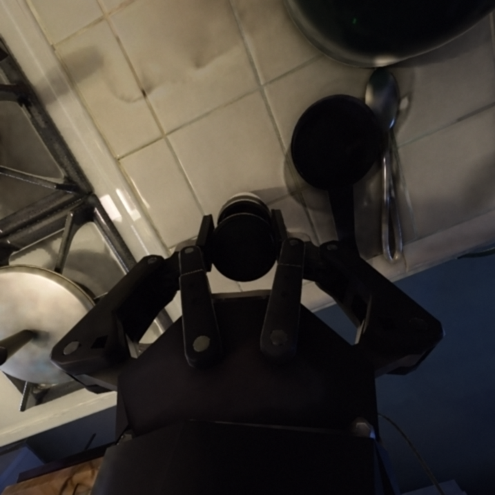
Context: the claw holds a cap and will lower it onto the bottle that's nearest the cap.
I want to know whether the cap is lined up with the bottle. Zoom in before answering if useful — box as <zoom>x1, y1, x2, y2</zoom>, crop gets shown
<zoom>140, 170, 300, 330</zoom>
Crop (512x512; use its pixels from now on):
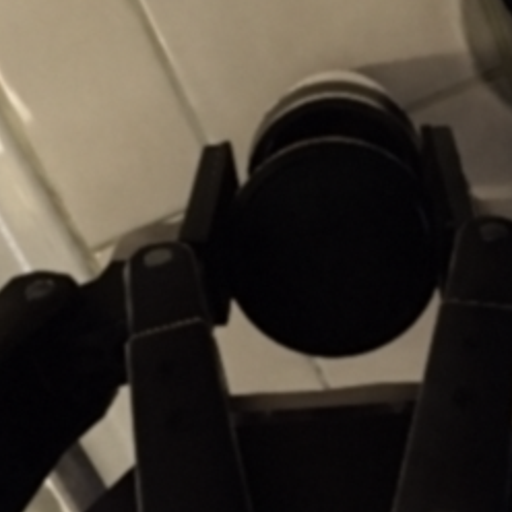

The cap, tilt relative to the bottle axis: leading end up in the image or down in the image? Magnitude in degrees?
3.8 deg down

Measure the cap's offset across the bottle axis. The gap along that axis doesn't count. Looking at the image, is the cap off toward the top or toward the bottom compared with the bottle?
It's off toward the bottom of the image.

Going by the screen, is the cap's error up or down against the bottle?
The error is down on the screen.
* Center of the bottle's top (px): (335, 187)
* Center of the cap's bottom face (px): (334, 240)
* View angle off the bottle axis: 10.9 deg
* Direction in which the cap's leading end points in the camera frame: [0.01, -0.21, 0.98]
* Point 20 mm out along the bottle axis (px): (334, 206)
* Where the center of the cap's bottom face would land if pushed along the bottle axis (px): (334, 233)
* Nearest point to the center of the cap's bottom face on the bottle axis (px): (335, 193)
